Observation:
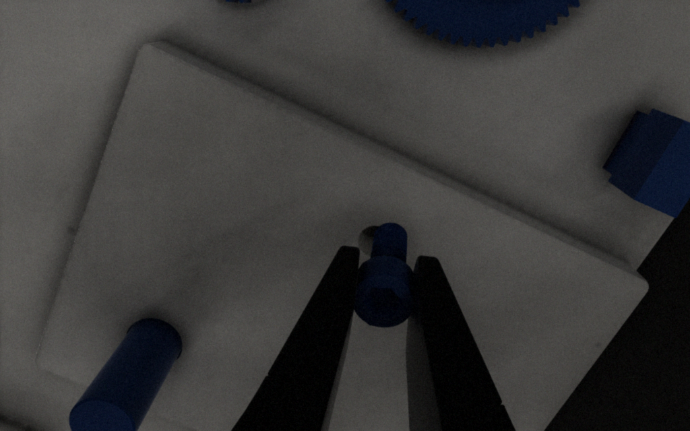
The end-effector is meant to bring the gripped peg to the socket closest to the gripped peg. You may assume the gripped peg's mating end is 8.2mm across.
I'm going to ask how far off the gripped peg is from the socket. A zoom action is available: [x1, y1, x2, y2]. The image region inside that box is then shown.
[280, 130, 480, 330]
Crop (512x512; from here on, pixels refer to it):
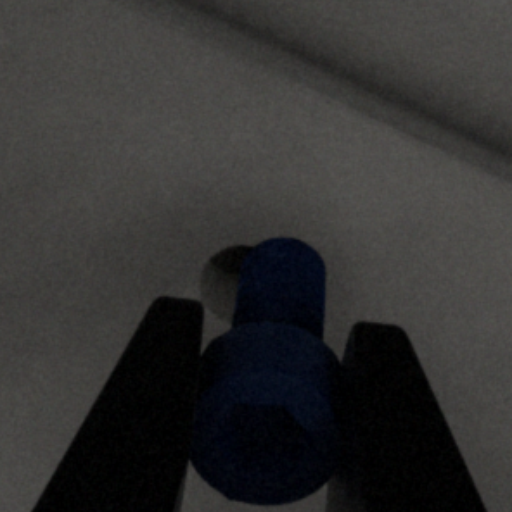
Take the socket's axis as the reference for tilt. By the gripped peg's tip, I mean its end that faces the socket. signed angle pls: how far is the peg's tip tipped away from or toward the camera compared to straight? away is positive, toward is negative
-4.8°
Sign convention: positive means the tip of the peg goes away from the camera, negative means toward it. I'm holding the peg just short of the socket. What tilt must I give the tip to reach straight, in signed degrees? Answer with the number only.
4.8
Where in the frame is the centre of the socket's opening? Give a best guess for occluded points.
x=242, y=285
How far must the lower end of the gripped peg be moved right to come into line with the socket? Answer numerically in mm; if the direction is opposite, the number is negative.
-4.2
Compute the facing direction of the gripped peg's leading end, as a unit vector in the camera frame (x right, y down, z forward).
[0.12, -0.42, 0.90]
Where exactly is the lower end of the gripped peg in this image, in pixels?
x=283, y=272
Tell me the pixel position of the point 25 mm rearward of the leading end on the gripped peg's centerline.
x=267, y=413
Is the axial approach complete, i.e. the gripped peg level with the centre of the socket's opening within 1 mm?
No
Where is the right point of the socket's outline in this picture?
x=283, y=282
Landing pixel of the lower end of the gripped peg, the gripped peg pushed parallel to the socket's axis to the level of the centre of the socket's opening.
x=277, y=214
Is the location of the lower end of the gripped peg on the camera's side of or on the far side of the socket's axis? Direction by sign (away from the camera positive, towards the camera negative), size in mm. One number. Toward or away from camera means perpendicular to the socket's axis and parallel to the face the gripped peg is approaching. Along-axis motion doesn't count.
-7.8
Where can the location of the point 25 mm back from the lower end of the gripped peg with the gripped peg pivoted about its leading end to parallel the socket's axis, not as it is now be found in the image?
x=295, y=389
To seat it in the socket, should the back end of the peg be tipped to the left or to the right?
right
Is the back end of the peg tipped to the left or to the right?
left
